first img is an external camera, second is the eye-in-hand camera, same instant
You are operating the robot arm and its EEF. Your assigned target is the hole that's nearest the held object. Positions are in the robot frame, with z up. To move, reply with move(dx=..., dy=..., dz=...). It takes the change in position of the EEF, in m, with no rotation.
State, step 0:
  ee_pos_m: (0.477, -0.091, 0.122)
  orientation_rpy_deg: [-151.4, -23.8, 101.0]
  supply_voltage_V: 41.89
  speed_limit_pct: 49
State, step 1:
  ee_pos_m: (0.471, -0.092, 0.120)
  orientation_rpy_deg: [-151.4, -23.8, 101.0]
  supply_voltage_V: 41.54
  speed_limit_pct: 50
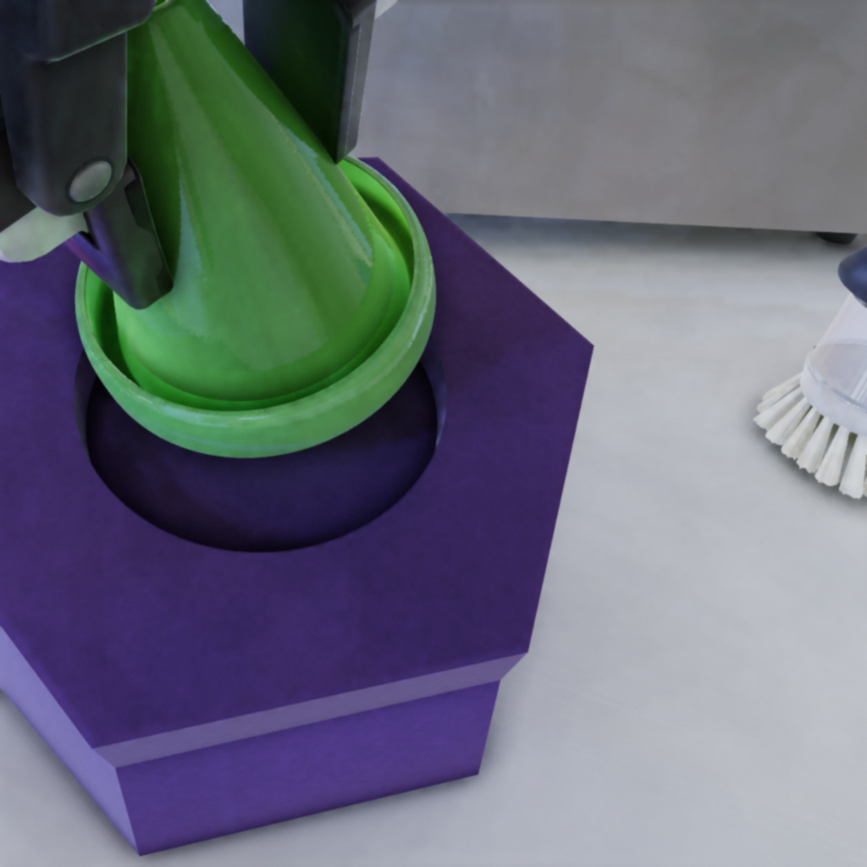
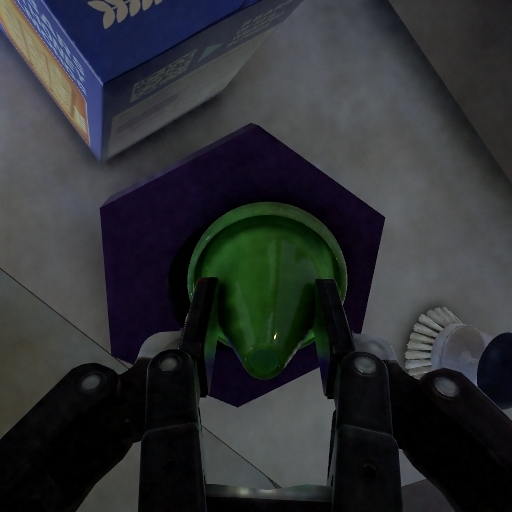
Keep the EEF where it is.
move(dx=0.000, dy=0.000, dz=0.000)
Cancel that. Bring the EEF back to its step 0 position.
move(dx=0.006, dy=0.001, dz=0.002)
